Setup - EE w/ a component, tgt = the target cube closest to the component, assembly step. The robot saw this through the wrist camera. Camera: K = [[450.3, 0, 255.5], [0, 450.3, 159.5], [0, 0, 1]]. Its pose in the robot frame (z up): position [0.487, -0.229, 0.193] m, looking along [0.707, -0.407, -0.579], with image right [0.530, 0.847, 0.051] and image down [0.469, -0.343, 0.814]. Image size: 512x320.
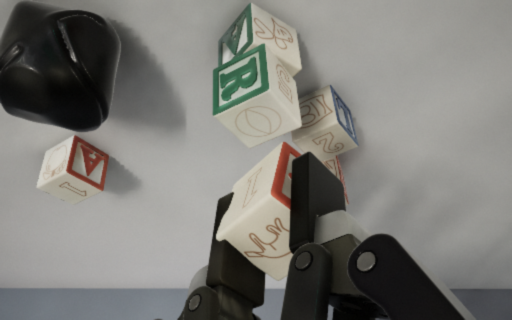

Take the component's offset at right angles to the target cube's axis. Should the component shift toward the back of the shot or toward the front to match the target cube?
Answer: Toward the back
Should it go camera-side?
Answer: No.
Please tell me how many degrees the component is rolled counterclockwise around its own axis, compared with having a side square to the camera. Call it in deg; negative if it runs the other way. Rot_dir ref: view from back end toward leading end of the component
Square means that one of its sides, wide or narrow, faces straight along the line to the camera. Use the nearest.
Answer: -33
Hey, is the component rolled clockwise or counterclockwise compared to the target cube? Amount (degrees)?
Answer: 20° counterclockwise
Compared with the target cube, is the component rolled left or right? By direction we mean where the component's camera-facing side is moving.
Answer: Left
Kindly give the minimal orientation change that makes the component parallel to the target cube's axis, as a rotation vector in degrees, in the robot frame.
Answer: [-2, 22, 0]
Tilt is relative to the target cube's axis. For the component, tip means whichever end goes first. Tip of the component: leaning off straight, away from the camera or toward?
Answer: Away
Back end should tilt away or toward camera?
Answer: away
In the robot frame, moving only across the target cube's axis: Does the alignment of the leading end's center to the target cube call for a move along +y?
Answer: No
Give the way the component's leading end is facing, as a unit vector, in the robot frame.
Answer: [0.37, 0.04, -0.93]
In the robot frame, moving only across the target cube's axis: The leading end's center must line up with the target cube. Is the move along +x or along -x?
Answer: +x
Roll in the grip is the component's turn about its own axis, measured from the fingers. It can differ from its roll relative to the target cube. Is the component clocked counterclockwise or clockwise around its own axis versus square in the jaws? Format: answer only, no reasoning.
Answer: Counterclockwise
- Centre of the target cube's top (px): (258, 122)
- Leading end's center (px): (286, 184)
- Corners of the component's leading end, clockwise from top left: (233, 184), (284, 138), (343, 185), (288, 224)
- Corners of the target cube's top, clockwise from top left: (211, 116), (269, 88), (303, 127), (249, 150)
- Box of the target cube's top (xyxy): [211, 88, 303, 150]
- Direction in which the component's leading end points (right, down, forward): [0.18, -0.60, 0.78]
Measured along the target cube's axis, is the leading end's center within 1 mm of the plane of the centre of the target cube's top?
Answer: No
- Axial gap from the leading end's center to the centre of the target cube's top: 40 mm
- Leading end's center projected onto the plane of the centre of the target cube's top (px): (278, 108)
